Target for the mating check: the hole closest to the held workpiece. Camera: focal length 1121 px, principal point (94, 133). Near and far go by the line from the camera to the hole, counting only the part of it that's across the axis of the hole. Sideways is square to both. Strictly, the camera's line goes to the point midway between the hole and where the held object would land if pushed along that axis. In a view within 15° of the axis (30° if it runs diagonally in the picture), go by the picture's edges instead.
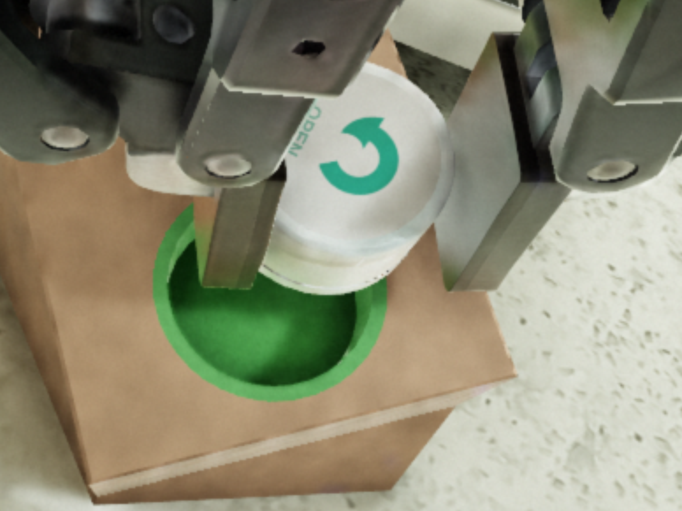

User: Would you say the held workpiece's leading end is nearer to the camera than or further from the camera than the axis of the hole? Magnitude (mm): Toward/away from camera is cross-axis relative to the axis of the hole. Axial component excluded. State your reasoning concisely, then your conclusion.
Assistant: Leading end at (319, 201), hole at (269, 285)
Gap along the axis ≈ 6.2 mm
Pushed straight in, it lands at (313, 212)
Its miss has a component of 85.6 px further from the camera
Scale that way ≈ 5.94 px/mm
Offset = 85.6 / 5.94 = 14.4 mm
Answer: Further, 14.4 mm
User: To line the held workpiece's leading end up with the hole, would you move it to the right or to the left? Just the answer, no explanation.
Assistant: Left
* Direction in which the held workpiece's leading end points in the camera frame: [0.02, 0.36, 0.93]
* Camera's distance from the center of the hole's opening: 18.3 cm
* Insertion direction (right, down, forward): [0.04, 0.35, 0.94]
